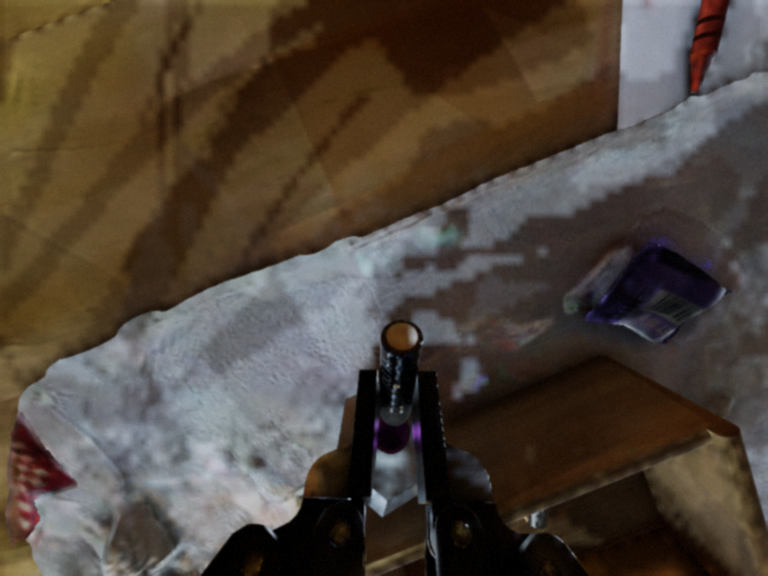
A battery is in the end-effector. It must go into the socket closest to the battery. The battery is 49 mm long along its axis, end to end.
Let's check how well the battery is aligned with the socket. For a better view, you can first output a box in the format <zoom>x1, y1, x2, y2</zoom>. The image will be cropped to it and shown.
<zoom>310, 320, 490, 500</zoom>
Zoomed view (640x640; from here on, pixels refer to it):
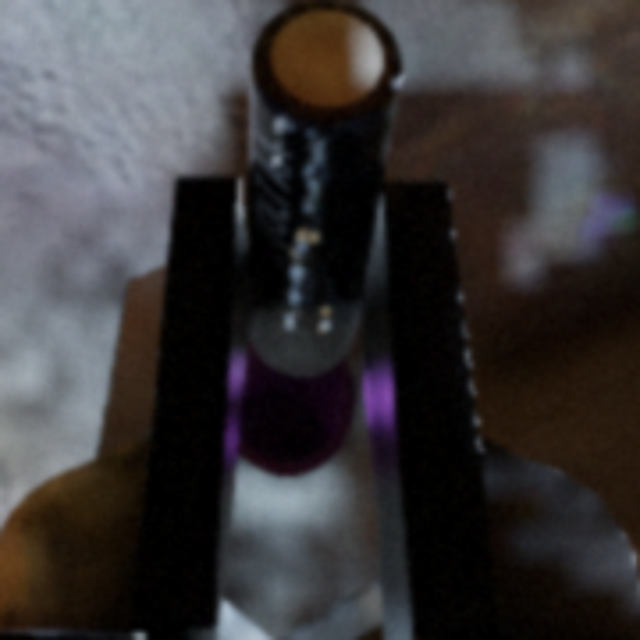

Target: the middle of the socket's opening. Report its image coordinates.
(285,392)

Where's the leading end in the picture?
(300,321)

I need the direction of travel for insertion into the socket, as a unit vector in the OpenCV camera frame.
[-0.07, 0.76, 0.65]

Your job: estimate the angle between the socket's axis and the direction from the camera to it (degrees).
22 degrees

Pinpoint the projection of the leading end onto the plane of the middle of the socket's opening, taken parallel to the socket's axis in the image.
(289,379)

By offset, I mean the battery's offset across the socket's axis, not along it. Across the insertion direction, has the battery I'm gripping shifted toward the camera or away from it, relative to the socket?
It has shifted away from the camera.

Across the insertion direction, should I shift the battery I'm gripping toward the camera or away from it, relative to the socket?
I should shift it toward the camera.

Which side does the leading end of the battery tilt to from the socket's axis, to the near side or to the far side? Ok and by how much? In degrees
far side, 1 degree

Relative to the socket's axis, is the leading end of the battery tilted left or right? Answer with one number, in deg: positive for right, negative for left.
1
